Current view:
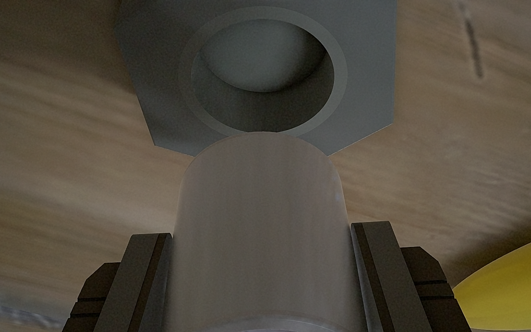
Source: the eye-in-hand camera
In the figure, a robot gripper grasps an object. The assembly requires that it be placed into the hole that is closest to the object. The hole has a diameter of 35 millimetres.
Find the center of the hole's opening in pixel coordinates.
(262, 80)

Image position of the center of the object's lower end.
(260, 195)

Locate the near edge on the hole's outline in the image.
(263, 18)

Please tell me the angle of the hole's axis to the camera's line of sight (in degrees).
38

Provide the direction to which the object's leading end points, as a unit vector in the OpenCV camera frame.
[-0.02, -0.63, 0.78]

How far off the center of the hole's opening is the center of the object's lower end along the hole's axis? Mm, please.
34.8 mm

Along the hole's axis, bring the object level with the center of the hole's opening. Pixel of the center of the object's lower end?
(261, 91)

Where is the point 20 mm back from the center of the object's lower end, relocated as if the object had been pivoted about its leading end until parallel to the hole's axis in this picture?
(260, 276)

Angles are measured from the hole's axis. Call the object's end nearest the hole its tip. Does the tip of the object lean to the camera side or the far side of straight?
It leans to the far side, by 7°.

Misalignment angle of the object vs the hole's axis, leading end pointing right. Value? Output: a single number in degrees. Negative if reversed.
-1

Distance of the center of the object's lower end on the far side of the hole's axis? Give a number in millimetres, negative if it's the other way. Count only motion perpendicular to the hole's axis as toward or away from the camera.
3.2

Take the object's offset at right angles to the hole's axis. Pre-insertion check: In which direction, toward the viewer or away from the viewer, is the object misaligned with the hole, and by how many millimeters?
Away from the viewer, 3.2 mm

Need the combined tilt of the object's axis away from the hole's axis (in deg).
7
